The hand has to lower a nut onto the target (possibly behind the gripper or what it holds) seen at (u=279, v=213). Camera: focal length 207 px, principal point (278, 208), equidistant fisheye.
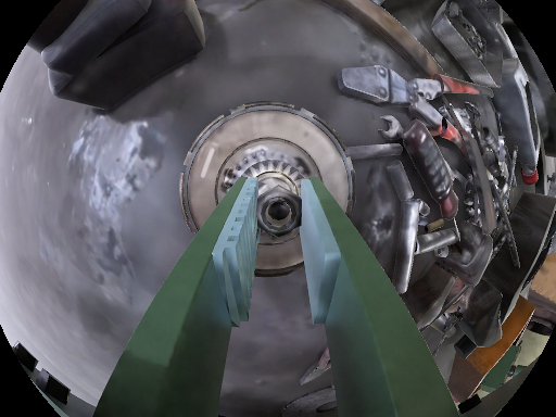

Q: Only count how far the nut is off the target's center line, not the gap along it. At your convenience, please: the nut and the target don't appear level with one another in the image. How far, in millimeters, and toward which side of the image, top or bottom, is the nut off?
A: Toward the top, 2.0 mm

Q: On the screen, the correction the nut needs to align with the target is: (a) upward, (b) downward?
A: (b) downward

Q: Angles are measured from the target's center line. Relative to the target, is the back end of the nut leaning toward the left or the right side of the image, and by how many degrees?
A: Toward the left side, 7 degrees

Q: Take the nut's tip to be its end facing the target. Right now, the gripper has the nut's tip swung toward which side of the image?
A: Right

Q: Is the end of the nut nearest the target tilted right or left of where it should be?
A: right
